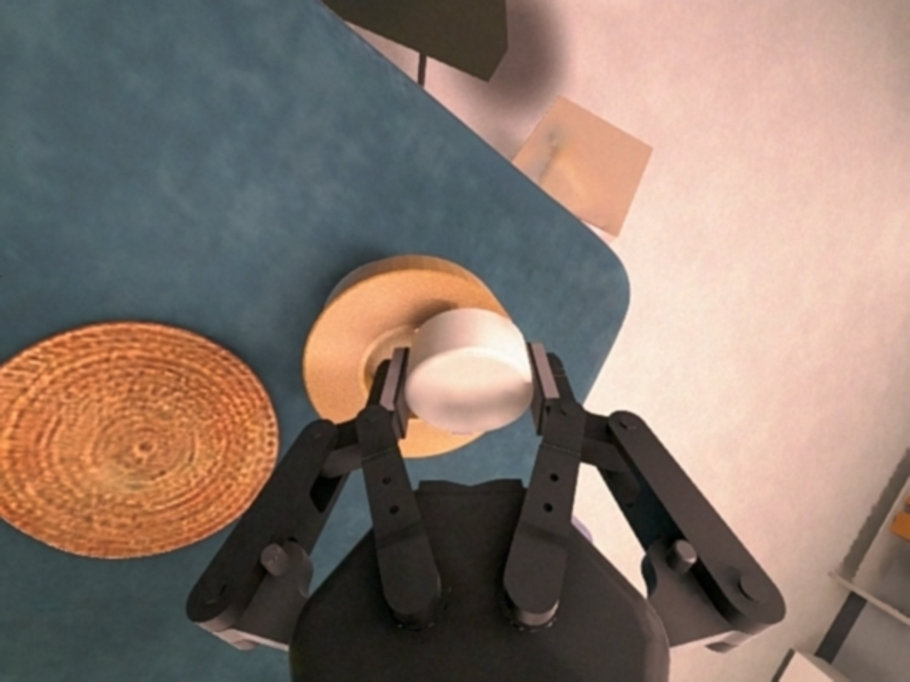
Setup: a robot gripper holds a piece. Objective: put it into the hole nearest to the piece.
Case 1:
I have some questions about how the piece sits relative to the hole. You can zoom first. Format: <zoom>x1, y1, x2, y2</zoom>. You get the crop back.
<zoom>290, 200, 680, 590</zoom>
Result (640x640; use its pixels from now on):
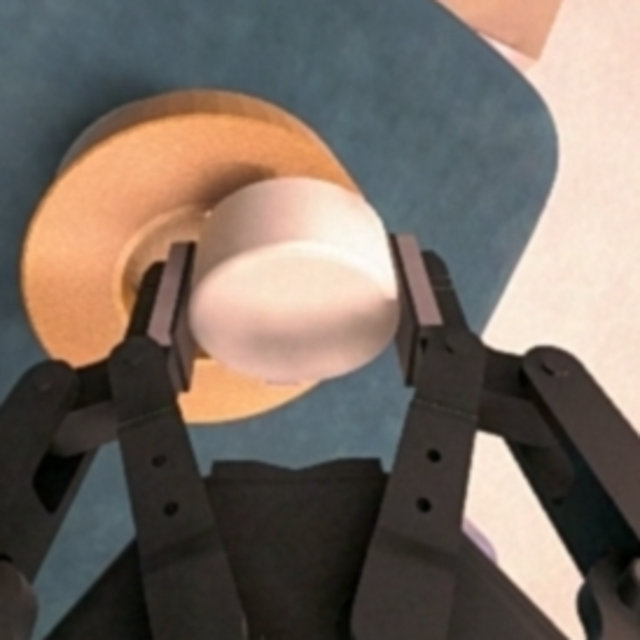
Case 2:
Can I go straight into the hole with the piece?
No. Tilt the piece's back end 10° right and 15° closer to the camera, pivoting on its leading end. Shift the piece 26.9 mm left and 15.9 mm farther from the camera. Then push it straight in.
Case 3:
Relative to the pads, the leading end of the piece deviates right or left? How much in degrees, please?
0°
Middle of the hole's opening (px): (209, 290)
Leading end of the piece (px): (291, 252)
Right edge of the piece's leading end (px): (386, 245)
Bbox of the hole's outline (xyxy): [121, 211, 293, 359]
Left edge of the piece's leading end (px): (199, 259)
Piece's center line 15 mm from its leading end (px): (292, 291)
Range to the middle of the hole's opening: 18.3 cm
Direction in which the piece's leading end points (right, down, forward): [0.01, -0.67, 0.75]
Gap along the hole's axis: 14.6 mm
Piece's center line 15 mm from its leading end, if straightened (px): (301, 278)
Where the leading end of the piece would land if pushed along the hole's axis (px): (283, 230)
